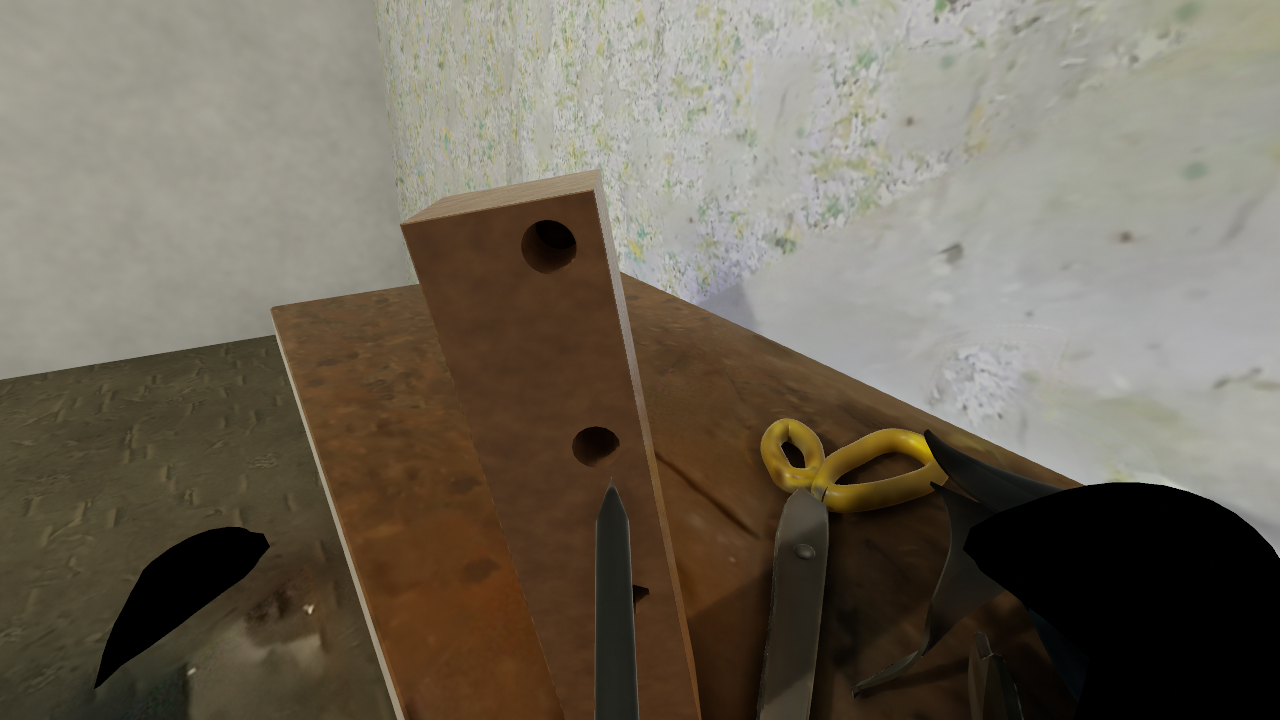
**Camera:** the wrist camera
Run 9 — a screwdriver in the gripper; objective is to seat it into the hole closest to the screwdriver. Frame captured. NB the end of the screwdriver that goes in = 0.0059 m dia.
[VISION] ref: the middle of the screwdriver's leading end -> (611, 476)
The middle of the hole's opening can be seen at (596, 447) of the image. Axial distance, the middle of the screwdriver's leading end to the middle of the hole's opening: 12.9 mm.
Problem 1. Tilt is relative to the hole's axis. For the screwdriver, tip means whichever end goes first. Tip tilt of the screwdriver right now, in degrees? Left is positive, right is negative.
+3°

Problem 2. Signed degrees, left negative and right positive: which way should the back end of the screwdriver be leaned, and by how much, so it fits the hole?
-3°

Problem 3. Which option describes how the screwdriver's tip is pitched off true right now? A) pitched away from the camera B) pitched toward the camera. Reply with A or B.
B

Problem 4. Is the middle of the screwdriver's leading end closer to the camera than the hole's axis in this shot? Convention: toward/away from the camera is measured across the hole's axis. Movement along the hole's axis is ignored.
yes

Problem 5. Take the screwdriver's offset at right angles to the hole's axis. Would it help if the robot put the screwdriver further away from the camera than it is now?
Yes
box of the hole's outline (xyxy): [572, 426, 620, 467]
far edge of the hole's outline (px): (595, 467)
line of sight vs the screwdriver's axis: 43°
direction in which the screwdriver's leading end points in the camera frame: [-0.06, -0.54, 0.84]
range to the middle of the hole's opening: 13.5 cm
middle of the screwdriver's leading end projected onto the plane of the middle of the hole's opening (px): (612, 441)
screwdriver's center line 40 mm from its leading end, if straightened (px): (605, 644)
